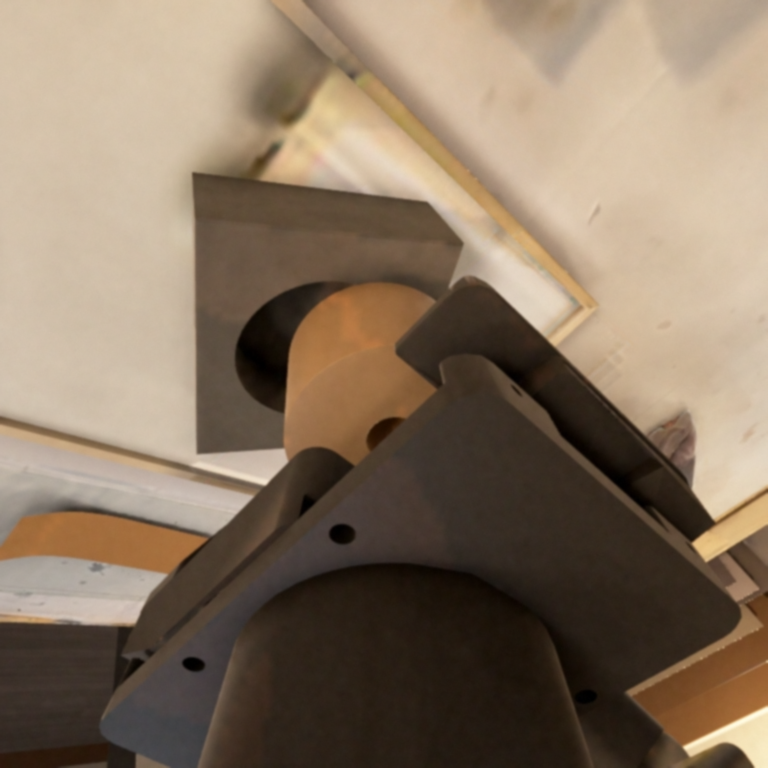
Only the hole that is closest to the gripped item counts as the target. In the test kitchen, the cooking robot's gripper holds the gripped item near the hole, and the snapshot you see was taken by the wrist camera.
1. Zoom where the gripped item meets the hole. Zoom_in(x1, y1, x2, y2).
zoom_in(140, 50, 540, 450)
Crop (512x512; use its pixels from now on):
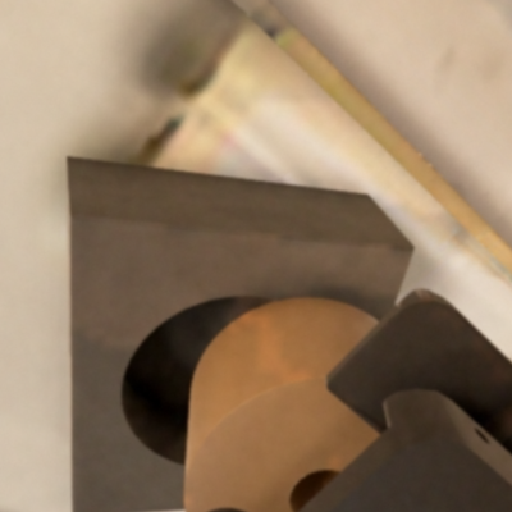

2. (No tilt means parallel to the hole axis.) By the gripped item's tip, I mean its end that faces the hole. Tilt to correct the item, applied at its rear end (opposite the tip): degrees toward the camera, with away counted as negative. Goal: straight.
-12°

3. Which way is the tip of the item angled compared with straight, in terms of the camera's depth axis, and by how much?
Away from the camera, 12°
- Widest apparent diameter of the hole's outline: 218 px
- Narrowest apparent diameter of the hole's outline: 167 px
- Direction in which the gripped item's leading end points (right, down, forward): [-0.13, -0.54, 0.83]
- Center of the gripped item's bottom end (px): [302, 400]
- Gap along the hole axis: 0.0132 m
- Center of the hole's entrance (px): [233, 391]

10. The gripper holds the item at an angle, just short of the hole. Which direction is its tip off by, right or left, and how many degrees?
Right, 7 degrees
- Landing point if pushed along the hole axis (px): [291, 375]
